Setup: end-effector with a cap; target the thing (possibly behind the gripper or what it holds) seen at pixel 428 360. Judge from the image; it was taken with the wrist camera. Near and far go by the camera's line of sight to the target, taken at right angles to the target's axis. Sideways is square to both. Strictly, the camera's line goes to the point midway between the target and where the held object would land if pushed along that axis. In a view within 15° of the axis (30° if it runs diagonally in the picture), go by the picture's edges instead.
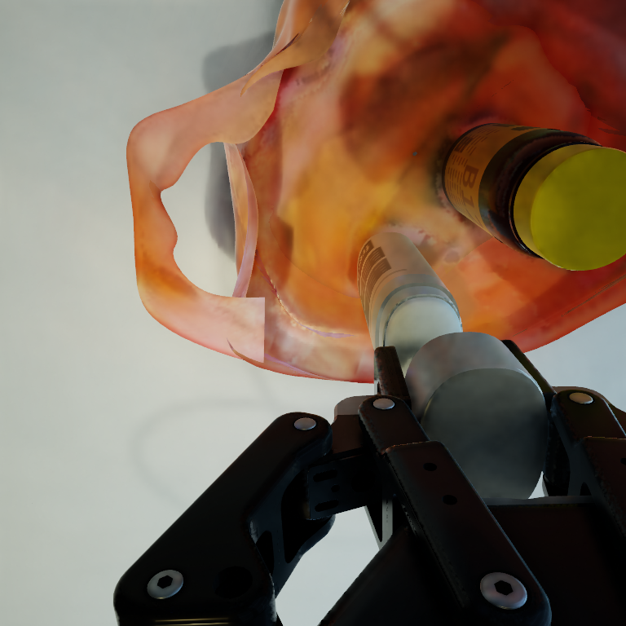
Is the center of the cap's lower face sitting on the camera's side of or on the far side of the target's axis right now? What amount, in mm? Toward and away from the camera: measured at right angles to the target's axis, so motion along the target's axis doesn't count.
camera's side, 3.1 mm
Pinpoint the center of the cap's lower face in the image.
[459, 405]
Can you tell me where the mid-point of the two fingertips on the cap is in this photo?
[440, 369]
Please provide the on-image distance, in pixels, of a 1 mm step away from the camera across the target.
2.6
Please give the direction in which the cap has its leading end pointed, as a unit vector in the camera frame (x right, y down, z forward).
[0.00, -0.34, 0.94]
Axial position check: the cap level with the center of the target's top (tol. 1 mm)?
no
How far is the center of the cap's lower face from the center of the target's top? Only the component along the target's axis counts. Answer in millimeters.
36.2 mm
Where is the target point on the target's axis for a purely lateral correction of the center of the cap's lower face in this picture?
[456, 417]
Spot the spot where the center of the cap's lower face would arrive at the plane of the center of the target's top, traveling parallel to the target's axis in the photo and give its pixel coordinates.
[430, 350]
